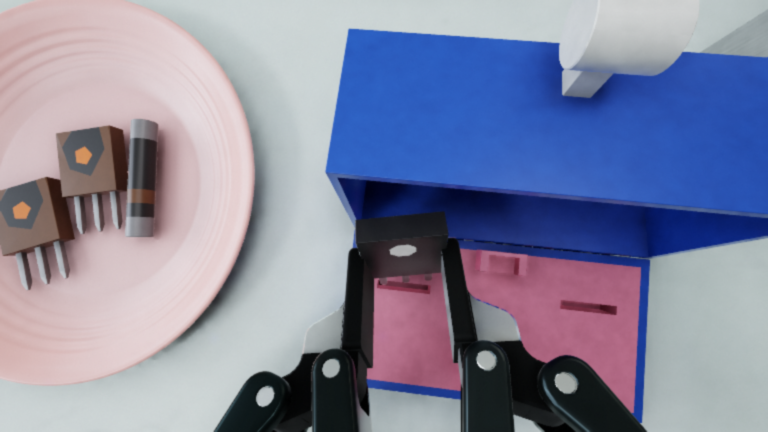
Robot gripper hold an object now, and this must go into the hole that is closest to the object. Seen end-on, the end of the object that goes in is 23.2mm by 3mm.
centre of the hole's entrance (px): (403, 286)
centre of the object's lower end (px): (406, 281)
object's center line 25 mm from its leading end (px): (404, 261)
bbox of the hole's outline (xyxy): [376, 279, 430, 294]
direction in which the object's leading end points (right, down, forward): [0.09, 0.50, 0.86]
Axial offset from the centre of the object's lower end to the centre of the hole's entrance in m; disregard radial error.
Unclear from nearly end-on: probably 0.0000 to 0.0050 m. A side view would help.
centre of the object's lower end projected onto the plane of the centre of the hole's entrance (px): (406, 281)
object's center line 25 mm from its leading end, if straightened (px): (407, 289)
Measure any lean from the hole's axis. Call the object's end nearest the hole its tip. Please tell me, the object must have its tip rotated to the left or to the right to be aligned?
To the left.
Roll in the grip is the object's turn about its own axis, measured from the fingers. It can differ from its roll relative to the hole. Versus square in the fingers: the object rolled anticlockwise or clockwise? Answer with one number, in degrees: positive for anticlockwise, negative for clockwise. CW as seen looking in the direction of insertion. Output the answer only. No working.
1.7
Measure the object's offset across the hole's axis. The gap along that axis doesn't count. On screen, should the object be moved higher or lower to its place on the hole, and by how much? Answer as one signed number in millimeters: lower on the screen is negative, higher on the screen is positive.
-2.5 mm
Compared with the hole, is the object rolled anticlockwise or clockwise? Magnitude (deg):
11.3 degrees anticlockwise
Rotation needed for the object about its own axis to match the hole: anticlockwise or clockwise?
clockwise
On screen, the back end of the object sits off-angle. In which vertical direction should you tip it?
Down
